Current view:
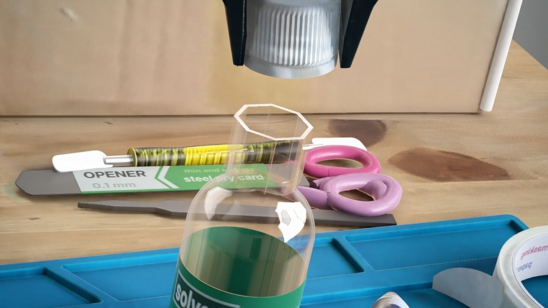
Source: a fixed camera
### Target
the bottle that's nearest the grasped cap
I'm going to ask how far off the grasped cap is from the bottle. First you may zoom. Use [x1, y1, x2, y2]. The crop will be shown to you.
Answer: [160, 0, 370, 210]
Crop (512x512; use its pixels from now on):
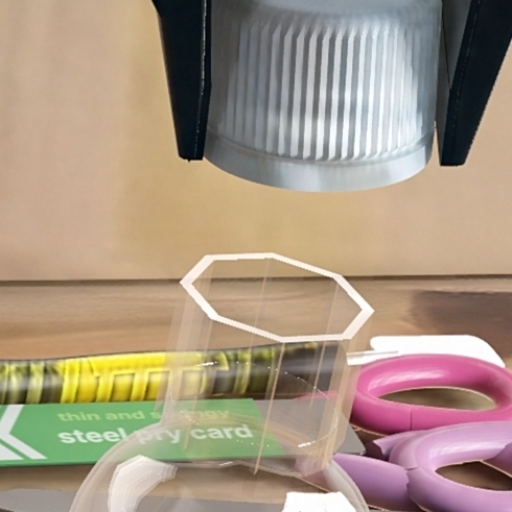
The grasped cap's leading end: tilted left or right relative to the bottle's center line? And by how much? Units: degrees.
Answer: 8° right
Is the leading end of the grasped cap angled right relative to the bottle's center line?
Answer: Yes
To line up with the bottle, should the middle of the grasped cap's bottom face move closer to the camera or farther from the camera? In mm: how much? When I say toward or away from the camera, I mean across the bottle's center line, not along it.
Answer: 5 mm closer
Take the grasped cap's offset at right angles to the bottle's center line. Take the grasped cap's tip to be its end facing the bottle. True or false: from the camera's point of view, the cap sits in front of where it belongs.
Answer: False
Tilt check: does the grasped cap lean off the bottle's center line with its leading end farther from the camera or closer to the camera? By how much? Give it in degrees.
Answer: 0°
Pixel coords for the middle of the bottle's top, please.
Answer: (277, 296)
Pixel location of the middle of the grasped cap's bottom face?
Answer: (314, 144)
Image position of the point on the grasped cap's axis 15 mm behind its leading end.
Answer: (320, 39)
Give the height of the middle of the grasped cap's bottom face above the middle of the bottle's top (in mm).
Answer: 21
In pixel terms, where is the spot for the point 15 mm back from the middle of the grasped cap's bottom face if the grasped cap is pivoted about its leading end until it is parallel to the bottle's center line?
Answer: (336, 42)
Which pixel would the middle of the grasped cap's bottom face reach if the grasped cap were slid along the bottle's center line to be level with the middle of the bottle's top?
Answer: (284, 281)
